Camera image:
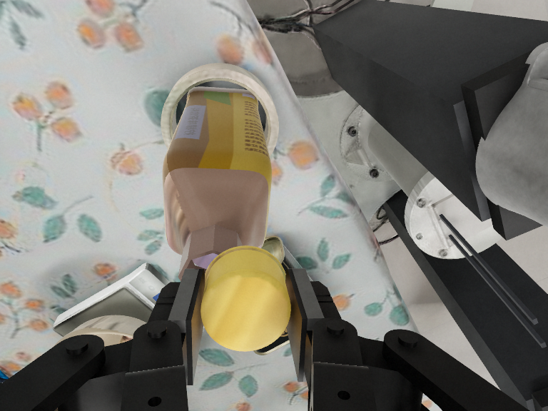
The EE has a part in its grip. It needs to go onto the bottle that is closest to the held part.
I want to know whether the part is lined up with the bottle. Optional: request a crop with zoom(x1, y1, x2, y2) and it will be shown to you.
zoom(110, 170, 350, 410)
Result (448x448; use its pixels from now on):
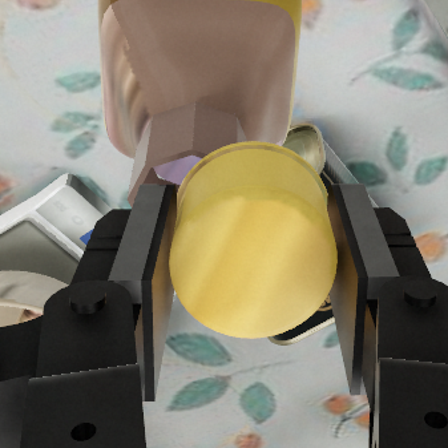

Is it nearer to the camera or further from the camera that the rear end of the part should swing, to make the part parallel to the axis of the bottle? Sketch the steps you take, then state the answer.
Leading end at (252, 214)
20 mm back along its center line: (253, 262)
If it were straight, that would be at (255, 285)
The difference has a component of 21.0 px nearer to the camera
At about 3.99 px/mm, that's 21.0 / 3.99 = 5.3 mm
Its rear end leans asin(5.3 / 20) = 15° that way, so its leading end points further from the camera
Answer: further

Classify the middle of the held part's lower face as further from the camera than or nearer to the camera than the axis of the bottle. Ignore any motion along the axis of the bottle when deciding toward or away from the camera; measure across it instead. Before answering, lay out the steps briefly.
Leading end at (252, 214), bottle at (191, 200)
Gap along the axis ≈ 5.6 mm
Pushed straight on, it lands at (251, 197)
Its miss has a component of 3.2 px nearer to the camera
Scale that way ≈ 3.64 px/mm
Offset = 3.2 / 3.64 = 0.9 mm
Answer: nearer

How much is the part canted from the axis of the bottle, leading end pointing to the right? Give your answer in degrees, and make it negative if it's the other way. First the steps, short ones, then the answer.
Leading end at (252, 214)
20 mm back along its center line: (253, 262)
If it were straight, that would be at (255, 285)
The difference has a component of 2.6 px to the left
At about 5.43 px/mm, that's 2.6 / 5.43 = 0.5 mm
Its rear end leans asin(0.5 / 20) = 1° that way, so its leading end points to the right
Answer: +1
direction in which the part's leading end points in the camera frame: [-0.08, -0.24, 0.97]
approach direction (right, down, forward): [-0.09, -0.49, 0.87]
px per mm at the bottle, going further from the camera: 3.7
